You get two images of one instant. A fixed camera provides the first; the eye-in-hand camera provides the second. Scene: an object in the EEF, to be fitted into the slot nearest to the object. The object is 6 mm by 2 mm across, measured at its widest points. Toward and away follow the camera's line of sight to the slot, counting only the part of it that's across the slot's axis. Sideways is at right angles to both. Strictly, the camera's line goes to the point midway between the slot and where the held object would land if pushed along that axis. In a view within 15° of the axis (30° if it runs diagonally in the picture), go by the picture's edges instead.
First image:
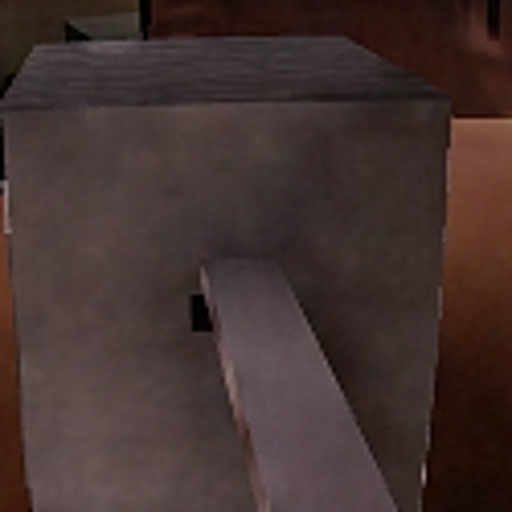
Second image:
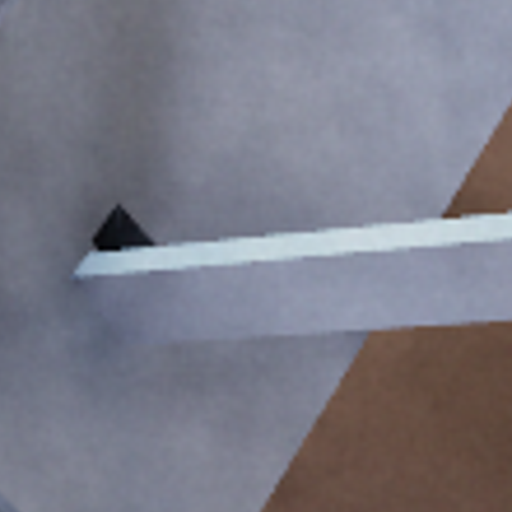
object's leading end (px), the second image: [108, 299]
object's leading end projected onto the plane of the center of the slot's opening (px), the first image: [238, 270]
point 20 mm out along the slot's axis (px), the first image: [268, 425]
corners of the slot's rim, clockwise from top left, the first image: [190, 294], [279, 291], [278, 328], [191, 331]
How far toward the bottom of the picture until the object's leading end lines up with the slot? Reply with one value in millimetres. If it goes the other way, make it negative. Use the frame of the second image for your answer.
-2.2
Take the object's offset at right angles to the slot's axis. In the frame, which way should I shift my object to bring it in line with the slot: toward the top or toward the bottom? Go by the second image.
top
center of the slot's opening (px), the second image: [139, 260]
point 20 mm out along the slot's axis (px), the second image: [359, 236]
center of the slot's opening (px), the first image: [235, 311]
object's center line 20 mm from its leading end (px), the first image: [276, 371]
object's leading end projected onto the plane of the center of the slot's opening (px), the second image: [106, 299]
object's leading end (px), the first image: [238, 271]
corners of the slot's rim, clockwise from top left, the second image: [117, 202], [186, 278], [160, 317], [90, 241]
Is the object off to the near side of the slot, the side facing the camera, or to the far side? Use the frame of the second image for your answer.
near
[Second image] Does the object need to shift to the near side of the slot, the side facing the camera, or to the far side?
far
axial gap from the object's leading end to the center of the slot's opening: 0.2 mm
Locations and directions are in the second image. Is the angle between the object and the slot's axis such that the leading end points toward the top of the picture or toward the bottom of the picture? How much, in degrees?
1 deg up
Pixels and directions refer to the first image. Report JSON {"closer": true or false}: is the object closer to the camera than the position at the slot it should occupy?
{"closer": true}
